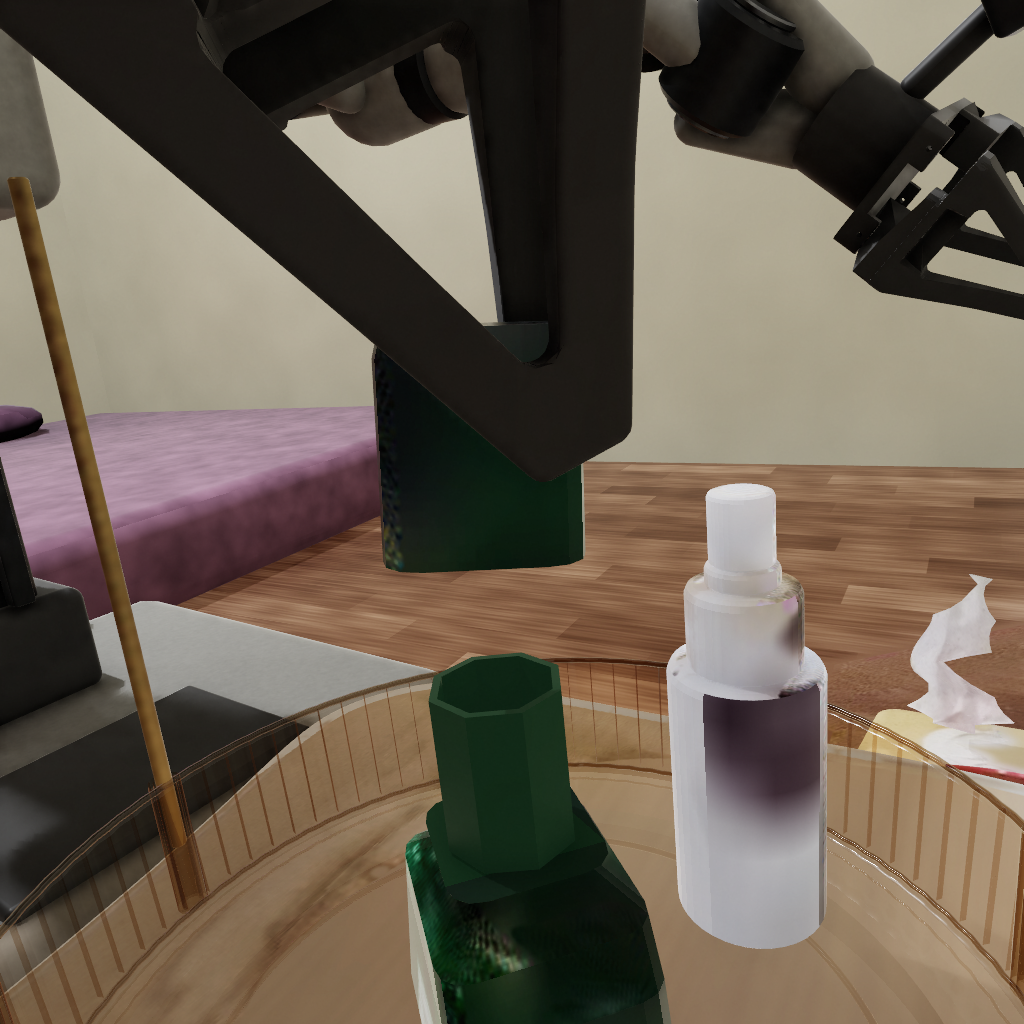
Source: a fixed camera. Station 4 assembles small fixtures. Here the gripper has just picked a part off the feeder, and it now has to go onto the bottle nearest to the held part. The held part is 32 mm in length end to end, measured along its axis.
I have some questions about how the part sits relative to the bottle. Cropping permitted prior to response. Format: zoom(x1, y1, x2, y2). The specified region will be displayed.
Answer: zoom(210, 350, 780, 920)
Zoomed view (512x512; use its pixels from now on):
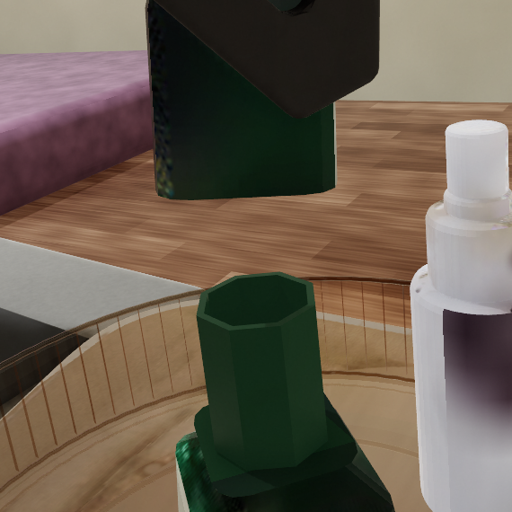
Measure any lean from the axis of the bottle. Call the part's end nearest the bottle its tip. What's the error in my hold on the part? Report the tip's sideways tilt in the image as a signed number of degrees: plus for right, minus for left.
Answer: -4°
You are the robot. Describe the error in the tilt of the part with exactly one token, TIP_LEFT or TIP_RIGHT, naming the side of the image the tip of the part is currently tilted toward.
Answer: TIP_LEFT
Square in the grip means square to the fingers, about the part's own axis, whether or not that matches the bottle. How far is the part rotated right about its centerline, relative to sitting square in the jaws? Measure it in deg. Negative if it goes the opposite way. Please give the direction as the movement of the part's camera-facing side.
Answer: -9
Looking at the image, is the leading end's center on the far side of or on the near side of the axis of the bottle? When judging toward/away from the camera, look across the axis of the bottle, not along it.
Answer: Near side
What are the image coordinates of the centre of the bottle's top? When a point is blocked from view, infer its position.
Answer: x=256, y=298
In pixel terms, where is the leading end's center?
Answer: x=245, y=169
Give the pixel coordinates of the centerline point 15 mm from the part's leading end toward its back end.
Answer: x=242, y=82
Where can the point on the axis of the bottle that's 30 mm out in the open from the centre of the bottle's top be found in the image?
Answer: x=238, y=148
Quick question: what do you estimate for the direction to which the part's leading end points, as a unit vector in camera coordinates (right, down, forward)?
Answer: [0.03, 0.97, 0.25]
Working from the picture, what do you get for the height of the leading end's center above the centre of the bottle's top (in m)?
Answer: 0.028 m
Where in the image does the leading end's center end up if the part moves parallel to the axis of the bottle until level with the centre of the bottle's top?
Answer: x=262, y=318
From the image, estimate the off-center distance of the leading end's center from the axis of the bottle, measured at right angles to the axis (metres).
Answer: 0.008 m
